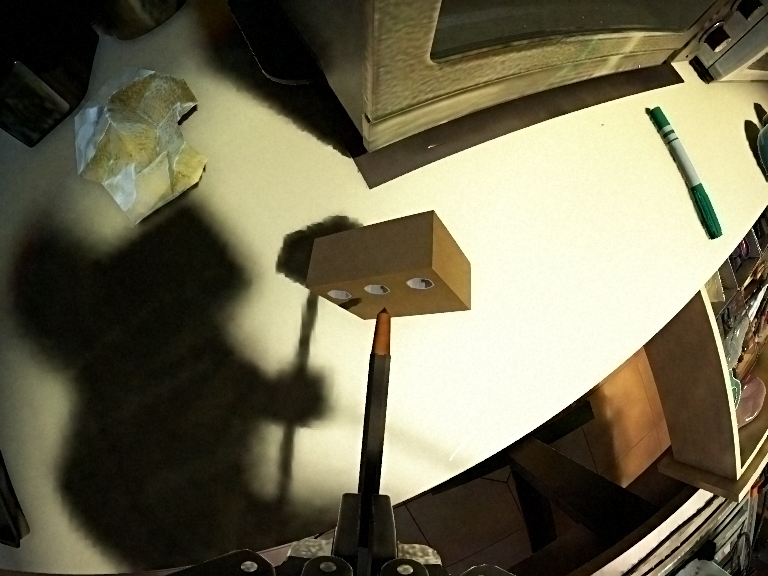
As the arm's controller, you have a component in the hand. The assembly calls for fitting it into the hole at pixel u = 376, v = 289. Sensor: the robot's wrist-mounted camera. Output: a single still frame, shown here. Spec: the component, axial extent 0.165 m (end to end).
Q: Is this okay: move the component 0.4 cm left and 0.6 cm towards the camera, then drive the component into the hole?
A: Not yet. That move goes the wrong way. Tilt the component's rear end 5° towards the camera, pivoting on its leading end. Move the component 0.4 cm left and 0.6 cm away from the camera. Then guide it straight in.
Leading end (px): [384, 307]
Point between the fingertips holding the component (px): [366, 514]
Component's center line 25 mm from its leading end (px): [378, 373]
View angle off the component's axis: 76°
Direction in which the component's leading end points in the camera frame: [0.08, -0.95, 0.30]
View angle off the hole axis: 68°
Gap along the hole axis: 0.9 cm
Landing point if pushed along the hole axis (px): [386, 285]
